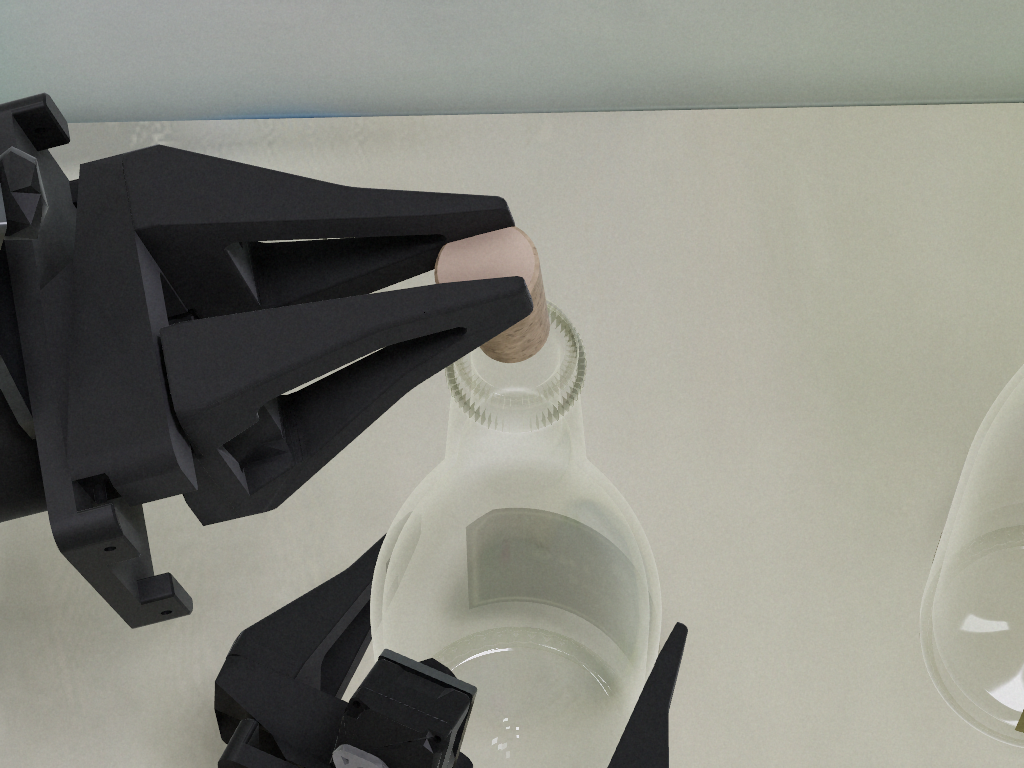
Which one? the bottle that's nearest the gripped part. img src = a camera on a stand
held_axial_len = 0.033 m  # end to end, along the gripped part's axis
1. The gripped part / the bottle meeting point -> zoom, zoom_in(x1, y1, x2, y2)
zoom_in(390, 270, 600, 480)
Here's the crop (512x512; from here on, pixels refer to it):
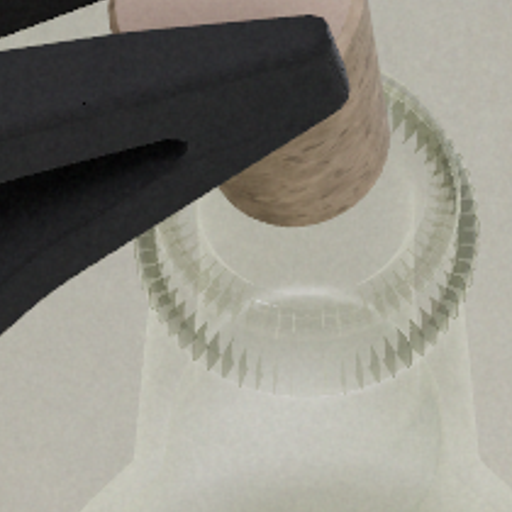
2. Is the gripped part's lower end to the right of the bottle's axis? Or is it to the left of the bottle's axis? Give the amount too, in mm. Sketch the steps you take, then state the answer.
Leading end at [300, 146], bottle at [306, 183]
Gap along the axis ≈ 4.6 mm
Pushed straight in, it lands at [300, 167]
Its miss has a component of 5.3 px left
Scale that way ≈ 10.92 px/mm
Offset = 5.3 / 10.92 = 0.5 mm
Answer: Left, 0.5 mm
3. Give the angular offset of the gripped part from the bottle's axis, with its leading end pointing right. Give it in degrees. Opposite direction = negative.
+10
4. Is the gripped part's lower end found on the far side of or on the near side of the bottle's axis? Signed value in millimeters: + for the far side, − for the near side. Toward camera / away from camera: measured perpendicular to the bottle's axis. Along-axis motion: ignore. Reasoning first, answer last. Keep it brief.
Leading end at [300, 146], bottle at [306, 183]
Gap along the axis ≈ 4.6 mm
Pushed straight in, it lands at [300, 167]
Its miss has a component of 15.2 px to the far side
Scale that way ≈ 9.87 px/mm
Offset = 15.2 / 9.87 = 1.5 mm
Answer: +1.5
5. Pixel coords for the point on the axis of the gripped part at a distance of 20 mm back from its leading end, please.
[261, 55]
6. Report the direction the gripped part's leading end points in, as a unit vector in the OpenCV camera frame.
[0.18, 0.39, 0.91]
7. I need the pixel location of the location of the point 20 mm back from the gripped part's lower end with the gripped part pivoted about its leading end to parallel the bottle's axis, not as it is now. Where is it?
[300, 49]
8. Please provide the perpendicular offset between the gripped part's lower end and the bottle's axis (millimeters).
1.6 mm
